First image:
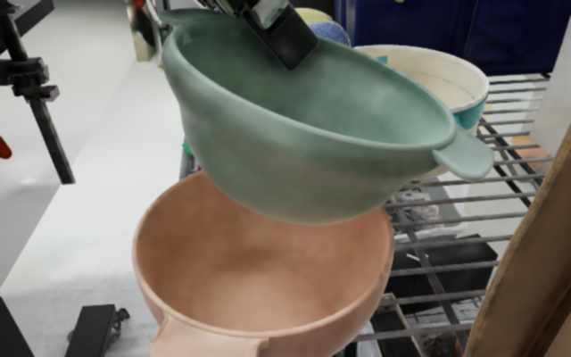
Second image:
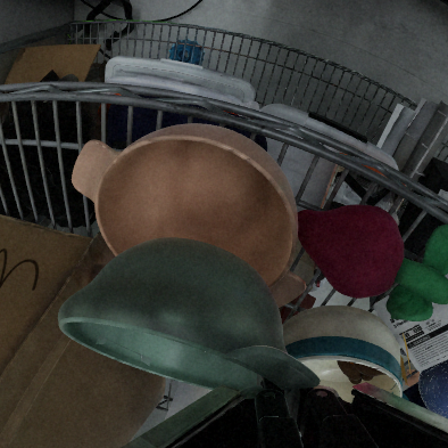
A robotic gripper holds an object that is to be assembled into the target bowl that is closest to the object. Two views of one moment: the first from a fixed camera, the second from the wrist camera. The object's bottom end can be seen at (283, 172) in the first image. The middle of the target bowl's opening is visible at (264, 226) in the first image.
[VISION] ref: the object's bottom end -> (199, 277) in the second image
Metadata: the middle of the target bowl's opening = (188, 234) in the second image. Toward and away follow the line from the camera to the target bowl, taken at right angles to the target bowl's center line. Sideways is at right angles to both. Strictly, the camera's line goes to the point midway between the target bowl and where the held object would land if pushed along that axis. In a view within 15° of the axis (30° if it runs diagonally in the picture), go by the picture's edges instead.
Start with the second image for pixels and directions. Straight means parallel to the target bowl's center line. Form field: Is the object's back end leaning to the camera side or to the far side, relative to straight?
The back end leans 17.0° to the far side.
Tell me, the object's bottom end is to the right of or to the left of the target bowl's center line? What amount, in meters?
Right, 0.015 m
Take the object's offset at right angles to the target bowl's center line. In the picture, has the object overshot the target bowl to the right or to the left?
It has overshot to the right.
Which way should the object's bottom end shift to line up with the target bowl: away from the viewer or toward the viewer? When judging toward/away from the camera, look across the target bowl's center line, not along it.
Toward
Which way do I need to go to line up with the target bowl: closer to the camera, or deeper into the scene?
Closer to the camera.
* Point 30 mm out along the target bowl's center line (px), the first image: (262, 173)
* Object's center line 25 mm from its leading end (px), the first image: (299, 126)
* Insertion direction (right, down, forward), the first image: [0.01, 0.81, 0.58]
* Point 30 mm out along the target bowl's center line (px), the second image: (170, 269)
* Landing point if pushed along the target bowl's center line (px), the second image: (208, 254)
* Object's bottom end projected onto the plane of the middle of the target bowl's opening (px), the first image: (283, 206)
